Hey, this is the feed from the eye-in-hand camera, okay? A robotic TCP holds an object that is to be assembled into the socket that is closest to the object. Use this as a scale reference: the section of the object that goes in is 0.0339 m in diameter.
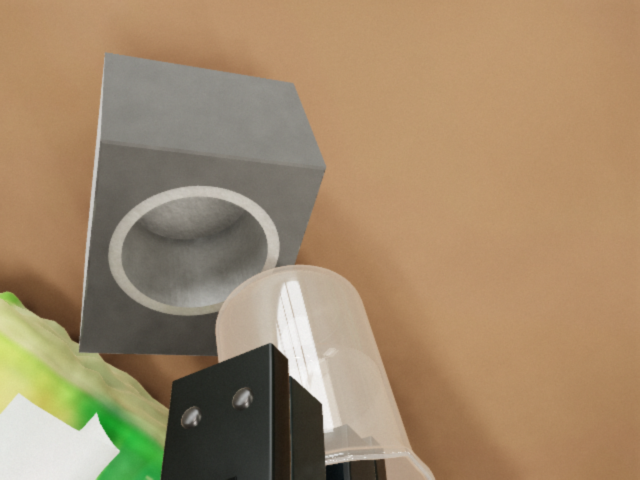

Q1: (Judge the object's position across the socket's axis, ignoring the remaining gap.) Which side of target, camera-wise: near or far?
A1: Near.
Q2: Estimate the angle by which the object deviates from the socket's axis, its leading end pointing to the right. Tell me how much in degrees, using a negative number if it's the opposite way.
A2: 1.1
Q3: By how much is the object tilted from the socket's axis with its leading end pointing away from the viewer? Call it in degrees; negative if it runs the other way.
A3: -0.7
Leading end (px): (288, 312)
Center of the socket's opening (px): (196, 255)
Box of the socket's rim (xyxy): [121, 196, 267, 307]
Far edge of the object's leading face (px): (293, 356)
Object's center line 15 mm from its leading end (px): (299, 362)
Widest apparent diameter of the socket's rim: 147 px
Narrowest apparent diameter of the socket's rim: 110 px
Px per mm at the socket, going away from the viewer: 2.9
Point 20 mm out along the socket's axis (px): (202, 308)
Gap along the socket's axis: 31.4 mm
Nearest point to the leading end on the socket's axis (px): (206, 343)
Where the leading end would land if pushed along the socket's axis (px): (267, 228)
